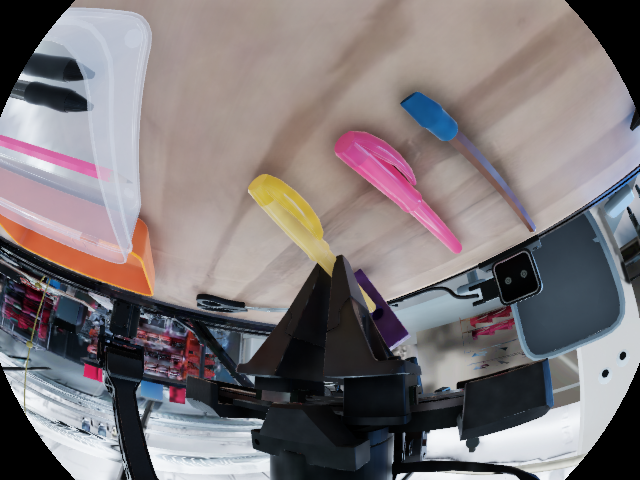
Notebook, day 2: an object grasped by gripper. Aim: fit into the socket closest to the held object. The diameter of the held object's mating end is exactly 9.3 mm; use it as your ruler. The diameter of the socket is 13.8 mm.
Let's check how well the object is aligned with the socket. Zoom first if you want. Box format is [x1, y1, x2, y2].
[310, 270, 410, 370]
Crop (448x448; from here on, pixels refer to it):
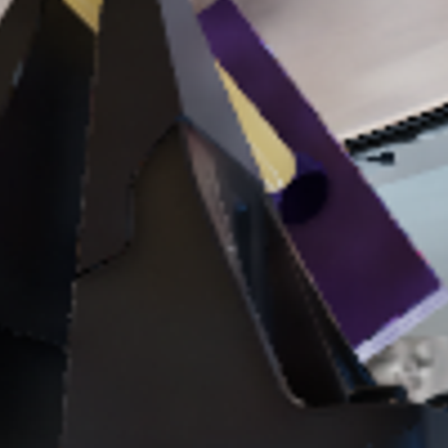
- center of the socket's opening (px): [292, 188]
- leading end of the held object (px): [273, 171]
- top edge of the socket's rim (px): [289, 152]
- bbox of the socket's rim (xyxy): [255, 152, 329, 225]
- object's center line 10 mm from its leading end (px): [254, 150]
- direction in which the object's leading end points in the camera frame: [0.50, 0.58, 0.64]
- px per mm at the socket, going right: 5.3

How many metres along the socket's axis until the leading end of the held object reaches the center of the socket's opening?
Hard to tell from this far: probably 0.0000 to 0.0110 m. A closer look would help.
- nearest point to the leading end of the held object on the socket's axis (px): [284, 182]
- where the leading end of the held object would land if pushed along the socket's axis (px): [281, 178]

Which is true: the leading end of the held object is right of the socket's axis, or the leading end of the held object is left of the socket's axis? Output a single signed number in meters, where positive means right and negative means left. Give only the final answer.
-0.0018

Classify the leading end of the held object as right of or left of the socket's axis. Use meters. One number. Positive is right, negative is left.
-0.0018

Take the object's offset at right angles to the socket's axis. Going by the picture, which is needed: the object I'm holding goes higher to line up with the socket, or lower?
lower

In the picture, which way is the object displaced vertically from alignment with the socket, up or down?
Up

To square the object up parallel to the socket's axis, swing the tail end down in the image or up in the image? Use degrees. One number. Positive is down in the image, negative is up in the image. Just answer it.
+10.3

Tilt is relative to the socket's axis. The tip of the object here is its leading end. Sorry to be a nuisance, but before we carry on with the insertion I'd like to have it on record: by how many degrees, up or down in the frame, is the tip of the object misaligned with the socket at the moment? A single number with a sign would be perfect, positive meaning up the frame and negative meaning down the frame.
-10.3°

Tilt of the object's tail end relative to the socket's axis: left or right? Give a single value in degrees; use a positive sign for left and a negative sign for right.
+4.5
